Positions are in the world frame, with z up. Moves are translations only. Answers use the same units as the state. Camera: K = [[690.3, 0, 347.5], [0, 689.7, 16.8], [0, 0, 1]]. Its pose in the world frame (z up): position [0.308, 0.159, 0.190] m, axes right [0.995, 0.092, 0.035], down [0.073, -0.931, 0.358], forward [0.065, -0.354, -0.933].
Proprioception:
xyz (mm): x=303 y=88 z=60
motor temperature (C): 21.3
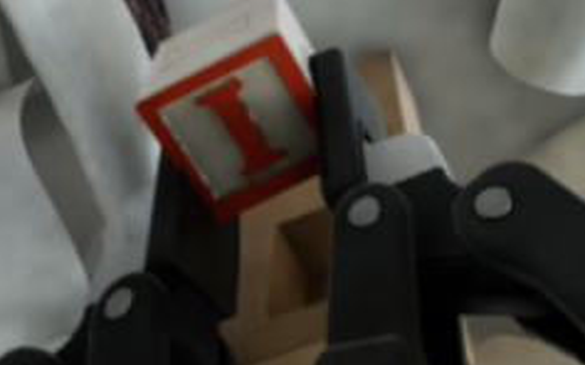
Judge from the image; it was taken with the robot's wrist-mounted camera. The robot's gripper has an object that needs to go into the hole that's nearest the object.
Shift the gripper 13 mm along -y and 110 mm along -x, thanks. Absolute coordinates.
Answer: x=193 y=75 z=60

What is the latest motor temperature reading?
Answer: 21.3 C

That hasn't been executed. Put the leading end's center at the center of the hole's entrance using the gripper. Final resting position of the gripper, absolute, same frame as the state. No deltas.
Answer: x=316 y=64 z=60
